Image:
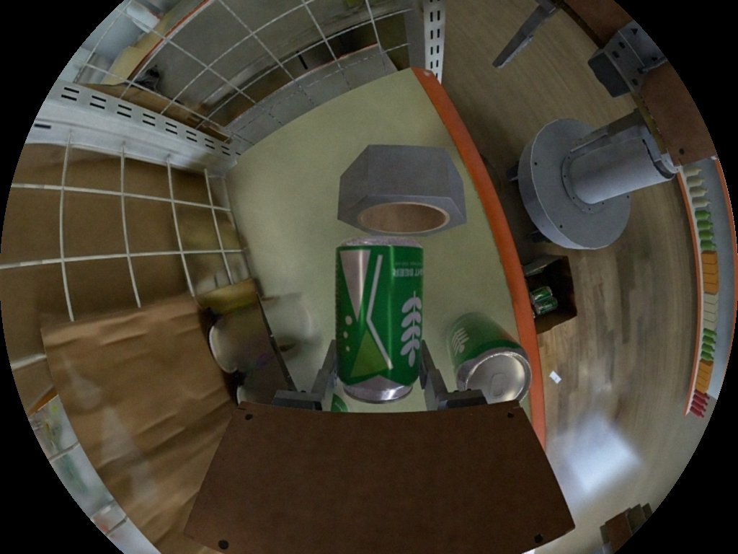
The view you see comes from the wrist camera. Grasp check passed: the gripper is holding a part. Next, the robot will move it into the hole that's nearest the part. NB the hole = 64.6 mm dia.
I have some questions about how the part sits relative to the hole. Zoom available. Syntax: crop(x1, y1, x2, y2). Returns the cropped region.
crop(240, 170, 560, 490)
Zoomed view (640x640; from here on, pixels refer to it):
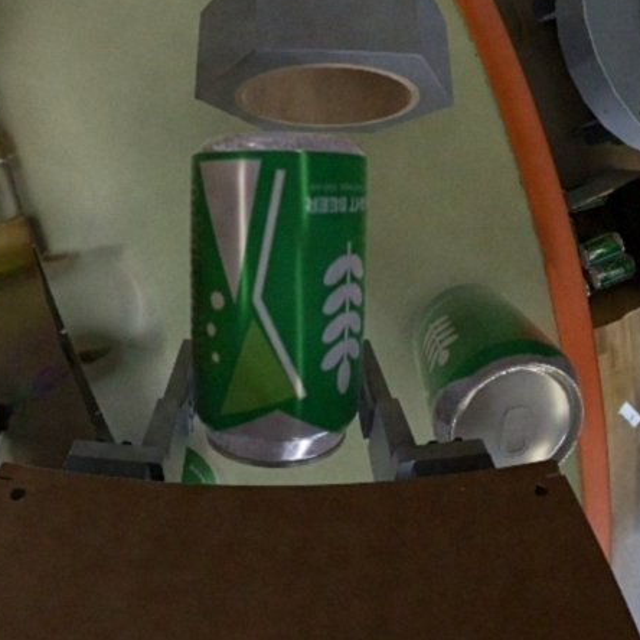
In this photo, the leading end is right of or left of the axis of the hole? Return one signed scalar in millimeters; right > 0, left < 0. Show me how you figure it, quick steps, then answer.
Leading end at (278, 139), hole at (327, 100)
Gap along the axis ≈ 18.6 mm
Pushed straight in, it lands at (279, 89)
Its miss has a component of 47.5 px left
Scale that way ≈ 2.69 px/mm
Offset = 47.5 / 2.69 = 17.7 mm
Final answer: -17.7
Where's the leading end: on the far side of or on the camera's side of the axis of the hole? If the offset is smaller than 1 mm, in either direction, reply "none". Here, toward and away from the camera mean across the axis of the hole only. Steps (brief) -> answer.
Leading end at (278, 139), hole at (327, 100)
Gap along the axis ≈ 18.6 mm
Pushed straight in, it lands at (279, 89)
Its miss has a component of 10.6 px towards the camera
Scale that way ≈ 0.92 px/mm
Offset = 10.6 / 0.92 = 11.5 mm
Final answer: camera's side
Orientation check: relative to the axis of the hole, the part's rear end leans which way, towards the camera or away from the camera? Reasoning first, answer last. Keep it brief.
If it were straight, the part would be seen about 75° from end-on
It's seen about 85° from end-on
Its rear end leans 85 - 75 = 10° away from the camera, so its leading end points towards the camera
Final answer: away
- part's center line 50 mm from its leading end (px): (277, 280)
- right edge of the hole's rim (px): (410, 102)
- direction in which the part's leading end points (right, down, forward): [0.01, -1.00, -0.05]
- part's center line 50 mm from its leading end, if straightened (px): (276, 282)
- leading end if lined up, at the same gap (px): (327, 147)
